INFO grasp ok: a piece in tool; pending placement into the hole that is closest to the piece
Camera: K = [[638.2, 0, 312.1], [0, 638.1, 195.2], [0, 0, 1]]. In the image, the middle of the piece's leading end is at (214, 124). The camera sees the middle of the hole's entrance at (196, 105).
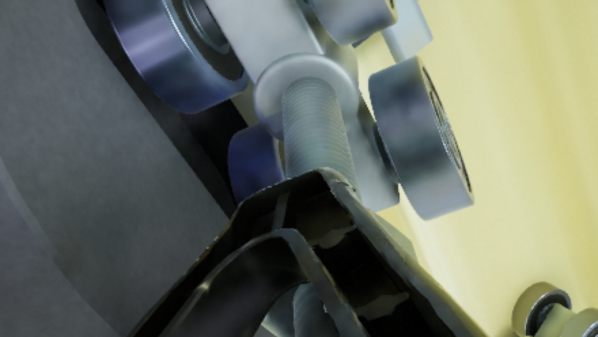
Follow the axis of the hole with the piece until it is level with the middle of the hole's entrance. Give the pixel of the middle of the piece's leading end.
(210, 126)
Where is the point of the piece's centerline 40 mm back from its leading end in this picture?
(380, 52)
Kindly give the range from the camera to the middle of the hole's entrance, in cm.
14.4 cm
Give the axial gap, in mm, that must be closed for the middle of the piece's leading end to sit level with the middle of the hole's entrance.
1.3 mm
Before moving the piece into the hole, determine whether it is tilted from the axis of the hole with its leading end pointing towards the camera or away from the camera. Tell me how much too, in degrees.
towards, 1 deg
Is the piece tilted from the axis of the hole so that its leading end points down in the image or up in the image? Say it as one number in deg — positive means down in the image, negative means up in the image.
-1
